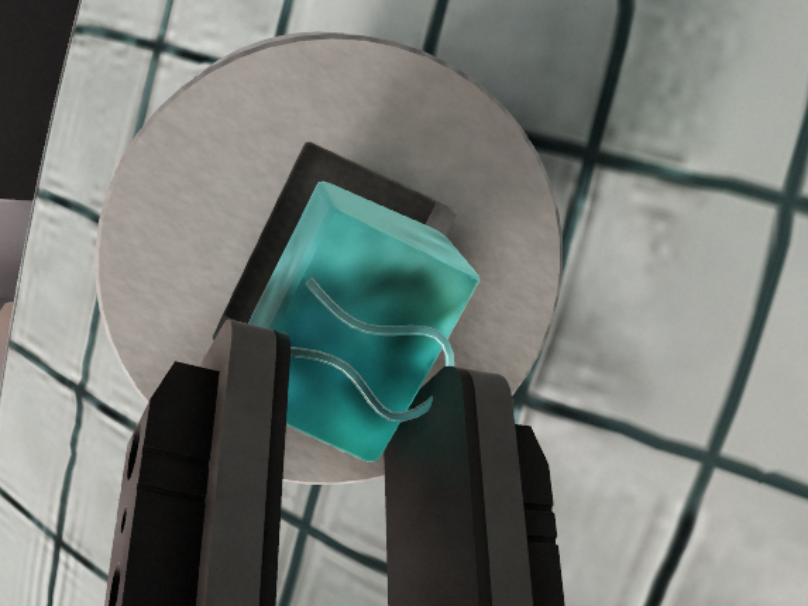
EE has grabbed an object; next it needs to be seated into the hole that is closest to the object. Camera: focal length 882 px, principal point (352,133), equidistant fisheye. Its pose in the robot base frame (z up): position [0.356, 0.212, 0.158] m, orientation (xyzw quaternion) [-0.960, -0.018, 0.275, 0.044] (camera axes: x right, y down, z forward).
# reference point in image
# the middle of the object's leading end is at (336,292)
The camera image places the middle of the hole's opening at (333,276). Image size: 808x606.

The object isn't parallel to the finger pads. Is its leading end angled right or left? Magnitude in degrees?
3° right
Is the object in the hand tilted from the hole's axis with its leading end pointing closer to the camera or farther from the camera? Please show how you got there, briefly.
Leading end at (336,292)
20 mm back along its center line: (363,356)
If it were straight, that would be at (350,343)
The difference has a component of 16.7 px farther from the camera
At about 7.78 px/mm, that's 16.7 / 7.78 = 2.1 mm
Its tail end leans asin(2.1 / 20) = 6° that way, so its leading end points closer to the camera
Answer: closer
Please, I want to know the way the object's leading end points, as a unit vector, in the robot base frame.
[-0.66, 0.28, -0.70]
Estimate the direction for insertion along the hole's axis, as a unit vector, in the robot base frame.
[-0.61, 0.19, -0.77]
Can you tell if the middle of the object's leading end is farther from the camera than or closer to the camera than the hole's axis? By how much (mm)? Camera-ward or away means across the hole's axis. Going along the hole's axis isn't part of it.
1.8 mm farther
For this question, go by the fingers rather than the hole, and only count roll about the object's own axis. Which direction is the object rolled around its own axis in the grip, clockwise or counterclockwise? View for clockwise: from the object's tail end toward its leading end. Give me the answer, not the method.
clockwise
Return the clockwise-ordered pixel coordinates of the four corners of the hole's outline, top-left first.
(306,139), (458,211), (359,401), (210,339)
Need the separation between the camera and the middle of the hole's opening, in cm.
12.5 cm
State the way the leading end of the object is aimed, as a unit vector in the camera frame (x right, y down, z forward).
[-0.17, -0.21, 0.96]
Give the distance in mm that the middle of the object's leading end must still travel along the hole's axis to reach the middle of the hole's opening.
1.8 mm
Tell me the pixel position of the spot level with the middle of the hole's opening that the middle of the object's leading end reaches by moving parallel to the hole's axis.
(335,288)
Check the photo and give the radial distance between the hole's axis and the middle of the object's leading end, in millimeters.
1.8
